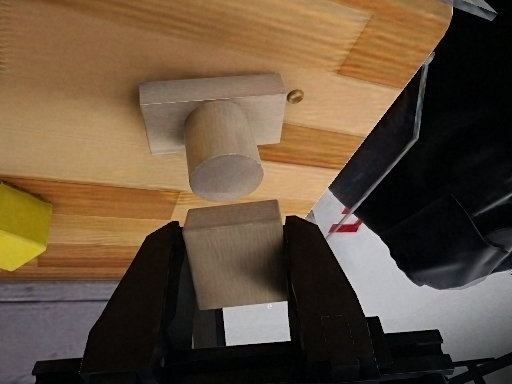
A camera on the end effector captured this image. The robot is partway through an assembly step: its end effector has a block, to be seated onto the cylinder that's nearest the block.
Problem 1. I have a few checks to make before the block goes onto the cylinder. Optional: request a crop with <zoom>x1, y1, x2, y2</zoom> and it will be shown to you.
<zoom>160, 110, 370, 320</zoom>
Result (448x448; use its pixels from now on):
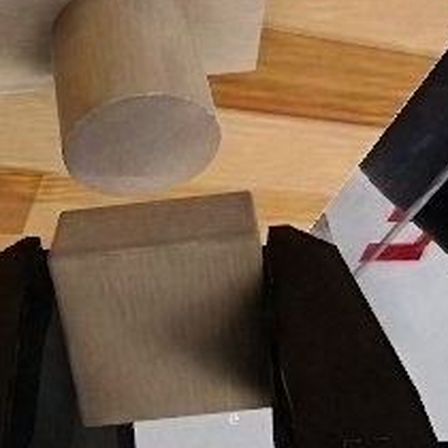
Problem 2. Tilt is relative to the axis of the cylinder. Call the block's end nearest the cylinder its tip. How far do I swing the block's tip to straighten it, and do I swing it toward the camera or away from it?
29°, toward the camera
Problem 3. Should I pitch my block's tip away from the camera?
No.
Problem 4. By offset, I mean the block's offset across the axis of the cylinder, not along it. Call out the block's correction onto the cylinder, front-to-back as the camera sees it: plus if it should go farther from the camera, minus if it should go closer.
+2.4 mm
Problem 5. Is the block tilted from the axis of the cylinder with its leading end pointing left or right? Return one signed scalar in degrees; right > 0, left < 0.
6
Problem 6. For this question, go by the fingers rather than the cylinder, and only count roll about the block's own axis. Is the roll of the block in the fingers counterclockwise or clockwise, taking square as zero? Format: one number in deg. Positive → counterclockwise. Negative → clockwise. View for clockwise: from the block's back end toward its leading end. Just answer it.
2
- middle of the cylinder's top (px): x=143, y=149
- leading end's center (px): x=168, y=284
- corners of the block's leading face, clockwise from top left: x=58, y=209, x=252, y=187, x=269, y=353, x=91, y=372
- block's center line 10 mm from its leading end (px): x=167, y=319
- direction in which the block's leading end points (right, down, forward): [-0.02, -0.40, 0.91]
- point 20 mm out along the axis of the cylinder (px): x=159, y=239
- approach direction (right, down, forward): [-0.18, -0.78, 0.60]
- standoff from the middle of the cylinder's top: 30.3 mm
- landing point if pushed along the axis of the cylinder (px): x=141, y=141
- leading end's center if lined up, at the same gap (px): x=169, y=291
